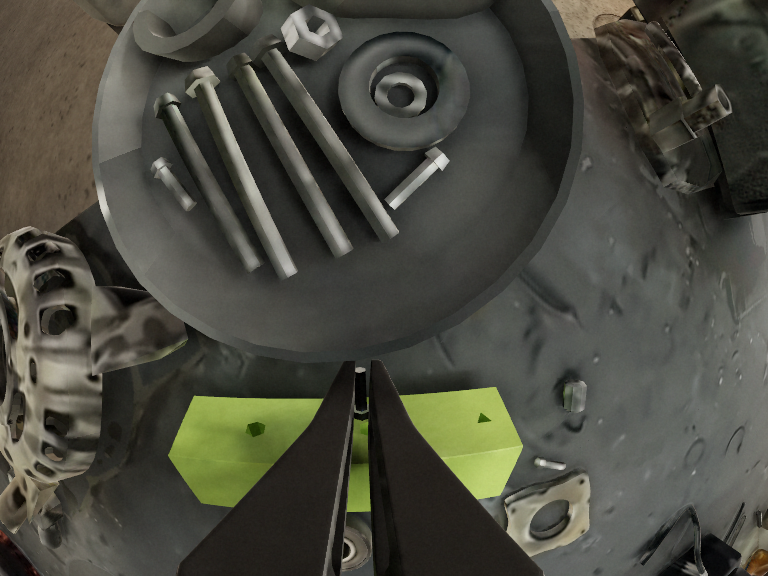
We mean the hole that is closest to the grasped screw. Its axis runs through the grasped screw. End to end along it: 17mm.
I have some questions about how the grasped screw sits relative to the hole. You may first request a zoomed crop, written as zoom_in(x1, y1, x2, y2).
zoom_in(300, 340, 430, 470)
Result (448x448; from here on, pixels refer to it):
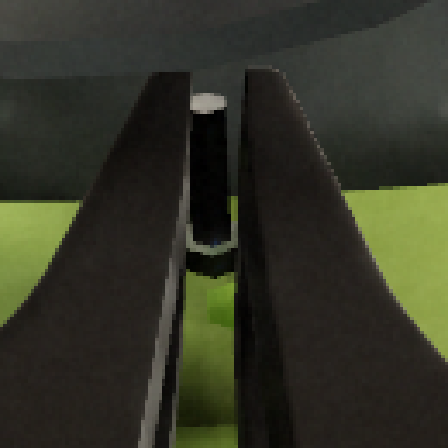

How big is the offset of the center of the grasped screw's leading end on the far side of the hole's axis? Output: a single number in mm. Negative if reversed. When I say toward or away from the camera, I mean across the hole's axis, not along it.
-2.4

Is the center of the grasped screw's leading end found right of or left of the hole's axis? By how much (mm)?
2.4 mm left

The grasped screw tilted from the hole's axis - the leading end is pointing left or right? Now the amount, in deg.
0.2 degrees right

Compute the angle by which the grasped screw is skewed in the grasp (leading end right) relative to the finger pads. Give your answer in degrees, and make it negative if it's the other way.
4.6

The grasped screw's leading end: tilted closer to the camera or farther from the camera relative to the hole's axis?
closer

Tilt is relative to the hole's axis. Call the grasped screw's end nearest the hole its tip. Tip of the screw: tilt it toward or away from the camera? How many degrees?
Away, 13.2°

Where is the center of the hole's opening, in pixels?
(241, 306)

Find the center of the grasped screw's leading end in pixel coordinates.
(213, 261)

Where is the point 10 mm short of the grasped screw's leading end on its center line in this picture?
(208, 168)

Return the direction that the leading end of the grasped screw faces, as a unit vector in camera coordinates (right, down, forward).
[0.02, 0.97, 0.24]

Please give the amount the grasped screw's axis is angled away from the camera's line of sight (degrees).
55.2

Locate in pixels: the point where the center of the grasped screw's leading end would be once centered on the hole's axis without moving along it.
(238, 241)

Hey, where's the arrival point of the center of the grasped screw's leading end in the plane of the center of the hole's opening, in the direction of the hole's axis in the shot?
(217, 326)
